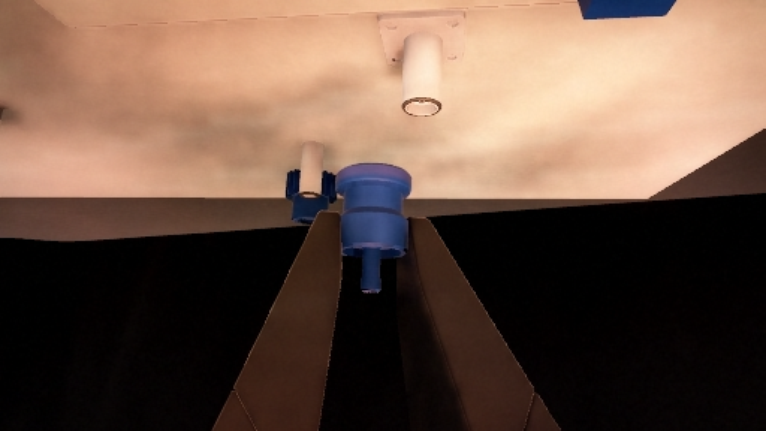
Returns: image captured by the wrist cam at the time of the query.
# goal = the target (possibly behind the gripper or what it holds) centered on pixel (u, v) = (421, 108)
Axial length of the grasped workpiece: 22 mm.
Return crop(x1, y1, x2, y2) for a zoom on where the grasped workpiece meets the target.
crop(220, 30, 560, 370)
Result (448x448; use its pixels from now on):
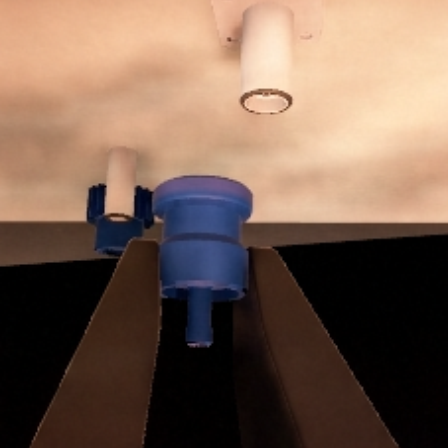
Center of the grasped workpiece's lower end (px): (203, 192)
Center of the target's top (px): (266, 104)
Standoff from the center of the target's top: 17 mm
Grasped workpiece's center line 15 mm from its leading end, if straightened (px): (199, 296)
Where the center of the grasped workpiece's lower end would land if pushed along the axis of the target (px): (207, 86)
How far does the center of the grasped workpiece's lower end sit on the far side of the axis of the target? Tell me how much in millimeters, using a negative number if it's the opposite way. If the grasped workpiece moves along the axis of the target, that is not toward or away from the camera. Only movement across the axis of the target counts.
-6
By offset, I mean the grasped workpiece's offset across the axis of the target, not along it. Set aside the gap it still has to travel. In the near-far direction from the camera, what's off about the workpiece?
It's too near the camera.
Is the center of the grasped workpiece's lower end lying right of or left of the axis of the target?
Left
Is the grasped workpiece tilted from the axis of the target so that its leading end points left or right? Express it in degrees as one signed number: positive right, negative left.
-0.8
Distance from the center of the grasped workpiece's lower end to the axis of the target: 11 mm
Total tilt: 3.6°
